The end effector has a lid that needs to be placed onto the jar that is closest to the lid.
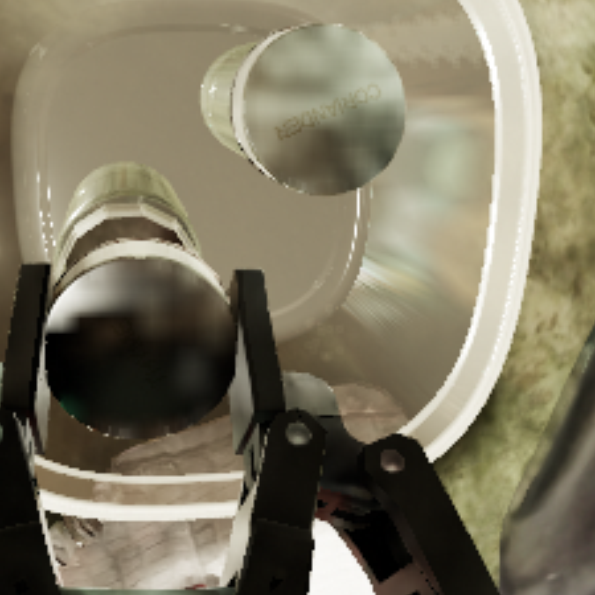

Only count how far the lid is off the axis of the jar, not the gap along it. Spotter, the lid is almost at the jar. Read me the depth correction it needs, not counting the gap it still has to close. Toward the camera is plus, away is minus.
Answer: +7 mm
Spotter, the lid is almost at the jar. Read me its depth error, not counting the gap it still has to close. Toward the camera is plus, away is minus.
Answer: -7 mm
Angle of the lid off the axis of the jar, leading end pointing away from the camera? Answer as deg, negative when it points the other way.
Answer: 2
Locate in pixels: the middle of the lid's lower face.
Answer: [138, 330]
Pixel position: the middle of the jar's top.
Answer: [129, 282]
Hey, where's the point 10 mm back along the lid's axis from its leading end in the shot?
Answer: [139, 346]
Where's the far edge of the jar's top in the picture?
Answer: [135, 349]
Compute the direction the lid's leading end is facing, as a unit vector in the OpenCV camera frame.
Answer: [-0.04, -0.35, 0.93]
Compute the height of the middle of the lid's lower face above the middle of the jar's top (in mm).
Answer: 17 mm
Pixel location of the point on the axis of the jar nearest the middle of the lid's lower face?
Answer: [130, 304]
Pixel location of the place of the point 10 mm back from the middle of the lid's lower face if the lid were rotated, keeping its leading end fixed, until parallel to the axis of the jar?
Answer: [140, 347]
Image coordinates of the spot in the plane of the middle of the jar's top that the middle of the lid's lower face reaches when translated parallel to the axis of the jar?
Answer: [136, 305]
